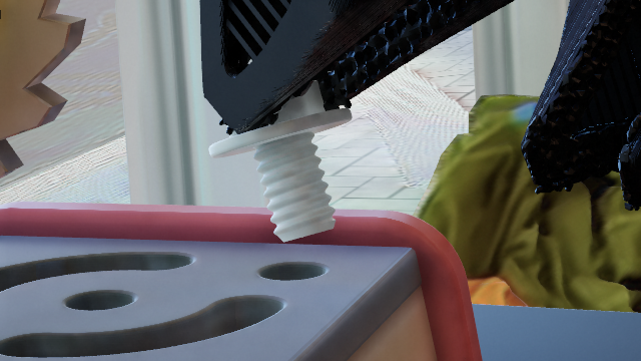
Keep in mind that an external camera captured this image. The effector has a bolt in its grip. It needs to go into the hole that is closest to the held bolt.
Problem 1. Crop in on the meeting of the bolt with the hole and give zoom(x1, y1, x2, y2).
zoom(170, 70, 430, 330)
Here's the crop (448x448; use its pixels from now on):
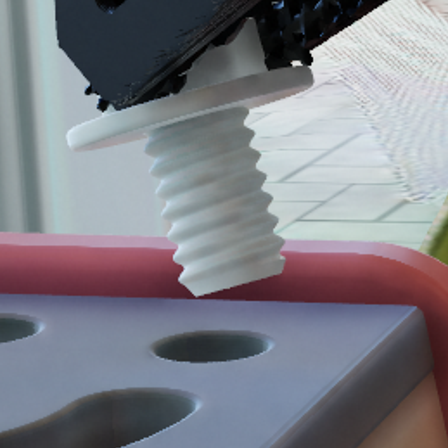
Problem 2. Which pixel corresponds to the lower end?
(239, 284)
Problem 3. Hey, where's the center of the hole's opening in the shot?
(212, 347)
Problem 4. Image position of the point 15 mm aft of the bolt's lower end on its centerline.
(209, 176)
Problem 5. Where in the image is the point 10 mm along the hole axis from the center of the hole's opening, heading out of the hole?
(207, 275)
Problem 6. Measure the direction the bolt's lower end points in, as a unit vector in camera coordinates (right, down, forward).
[0.26, 0.96, -0.03]
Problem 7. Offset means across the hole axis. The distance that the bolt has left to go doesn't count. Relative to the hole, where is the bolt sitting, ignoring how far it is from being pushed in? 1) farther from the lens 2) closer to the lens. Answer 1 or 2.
2
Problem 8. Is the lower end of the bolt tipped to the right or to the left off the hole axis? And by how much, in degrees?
Right, 12°
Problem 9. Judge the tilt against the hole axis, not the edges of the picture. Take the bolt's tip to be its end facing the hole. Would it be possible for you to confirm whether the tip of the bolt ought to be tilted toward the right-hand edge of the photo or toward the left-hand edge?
It ought to be tilted toward the left-hand edge.
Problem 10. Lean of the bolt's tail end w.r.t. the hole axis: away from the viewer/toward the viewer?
Away
